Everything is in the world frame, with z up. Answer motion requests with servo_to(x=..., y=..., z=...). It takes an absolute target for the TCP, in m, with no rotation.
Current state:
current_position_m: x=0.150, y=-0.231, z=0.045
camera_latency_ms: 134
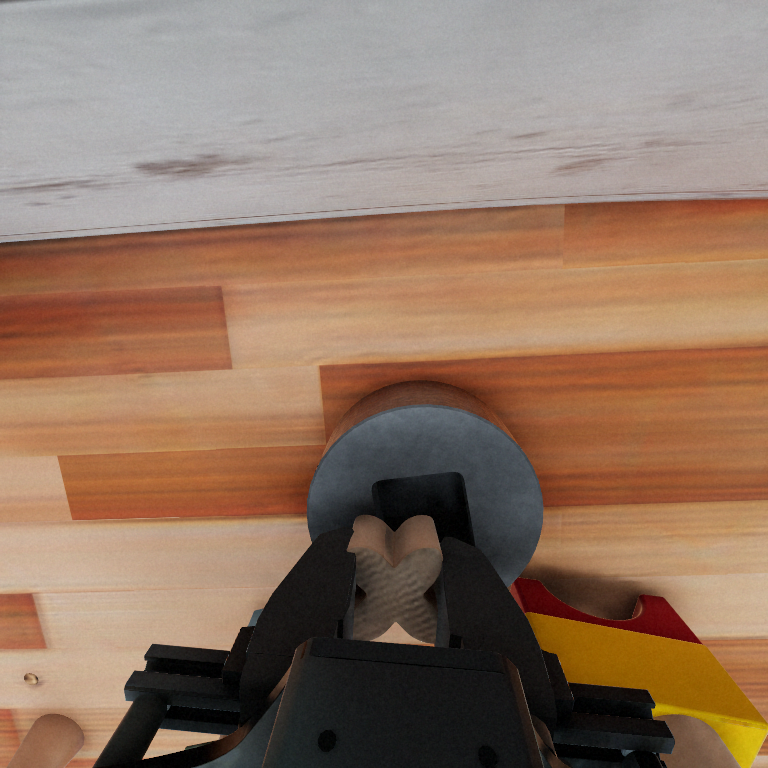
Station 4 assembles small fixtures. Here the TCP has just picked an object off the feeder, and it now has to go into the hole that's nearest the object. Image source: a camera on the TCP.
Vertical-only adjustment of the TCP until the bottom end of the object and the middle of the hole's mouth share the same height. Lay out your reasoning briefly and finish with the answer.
Now at x=0.150, y=-0.231, z=0.045
Move by x=0.000, y=0.000, z=-0.003
x: 0.150 + 0.000 = 0.150
y: -0.231 + 0.000 = -0.231
z: 0.045 - 0.003 = 0.042
Answer: servo_to(x=0.150, y=-0.231, z=0.042)
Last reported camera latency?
134 ms
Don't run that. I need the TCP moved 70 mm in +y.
servo_to(x=0.150, y=-0.161, z=0.045)
